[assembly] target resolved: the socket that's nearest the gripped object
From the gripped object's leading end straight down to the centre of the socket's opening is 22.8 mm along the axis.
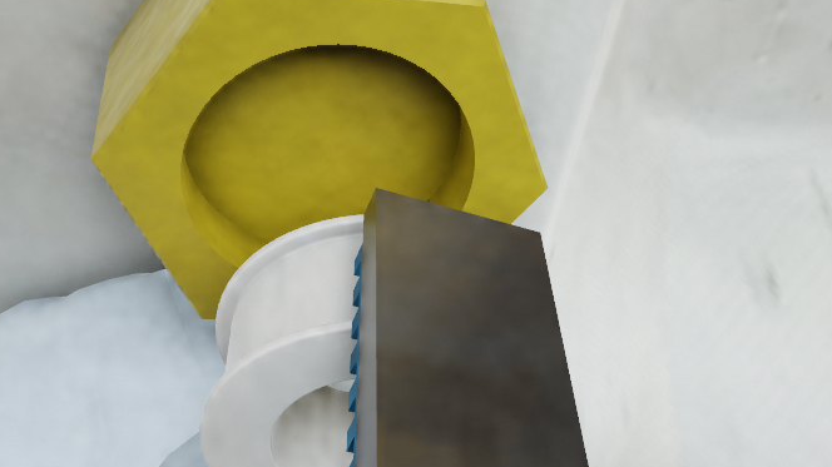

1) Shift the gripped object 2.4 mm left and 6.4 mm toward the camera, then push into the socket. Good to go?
Not yet. Tilt the gripped object's back end 7.6° right and 3.6° toward the camera, pivoting on its leading end. Then make that move, and guide it straight in.

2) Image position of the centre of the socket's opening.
(330, 177)

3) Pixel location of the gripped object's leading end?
(378, 333)

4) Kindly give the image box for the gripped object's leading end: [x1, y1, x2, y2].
[216, 212, 539, 430]

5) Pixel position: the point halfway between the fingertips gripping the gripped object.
(377, 372)

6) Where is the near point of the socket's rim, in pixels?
(306, 47)

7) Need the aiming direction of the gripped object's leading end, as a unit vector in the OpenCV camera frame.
[0.00, -0.66, 0.75]

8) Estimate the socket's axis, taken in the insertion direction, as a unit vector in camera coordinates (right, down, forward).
[-0.12, -0.60, 0.79]

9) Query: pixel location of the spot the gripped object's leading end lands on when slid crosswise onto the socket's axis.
(349, 295)

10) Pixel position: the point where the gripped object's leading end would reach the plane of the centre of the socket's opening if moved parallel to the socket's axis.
(355, 213)
